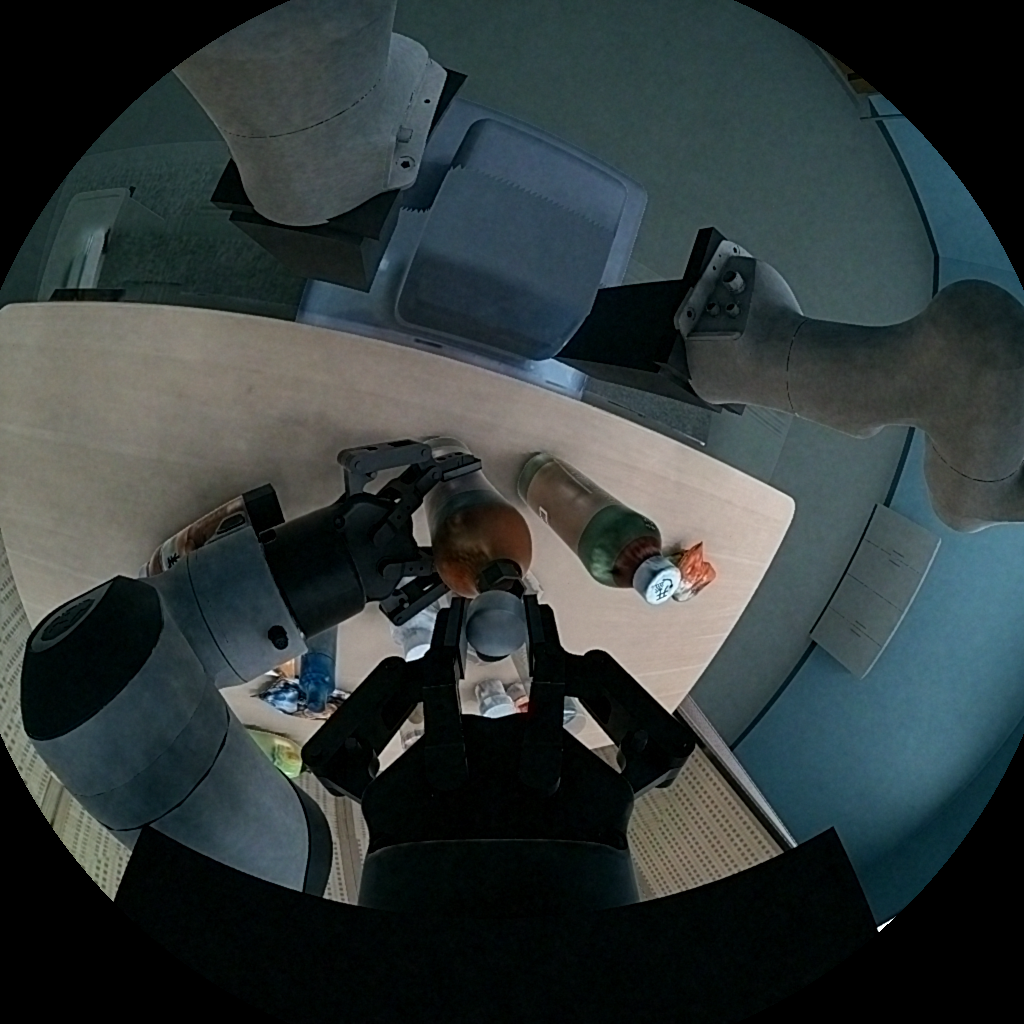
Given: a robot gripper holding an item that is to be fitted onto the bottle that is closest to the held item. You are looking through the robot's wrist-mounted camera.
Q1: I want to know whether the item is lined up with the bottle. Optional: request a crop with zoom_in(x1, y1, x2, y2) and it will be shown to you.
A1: zoom_in(390, 530, 520, 660)
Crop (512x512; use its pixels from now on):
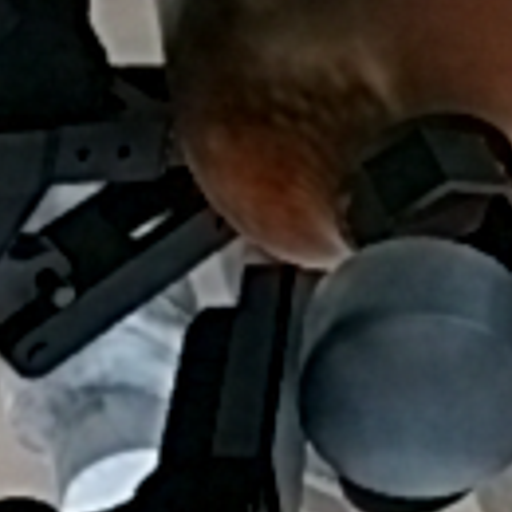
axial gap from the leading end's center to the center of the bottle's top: 11.7 mm
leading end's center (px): [419, 327]
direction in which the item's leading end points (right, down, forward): [-0.04, -0.39, 0.92]
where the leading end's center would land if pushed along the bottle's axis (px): [393, 274]
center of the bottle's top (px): [456, 252]
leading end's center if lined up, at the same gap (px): [484, 304]
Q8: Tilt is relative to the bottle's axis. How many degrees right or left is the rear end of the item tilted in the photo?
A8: 15° left.
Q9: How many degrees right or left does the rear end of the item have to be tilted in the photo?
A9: 15° right.
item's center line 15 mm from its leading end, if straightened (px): [455, 403]
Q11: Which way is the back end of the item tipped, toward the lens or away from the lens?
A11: Toward the lens
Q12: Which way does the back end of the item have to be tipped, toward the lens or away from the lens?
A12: Away from the lens
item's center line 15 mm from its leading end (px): [419, 403]
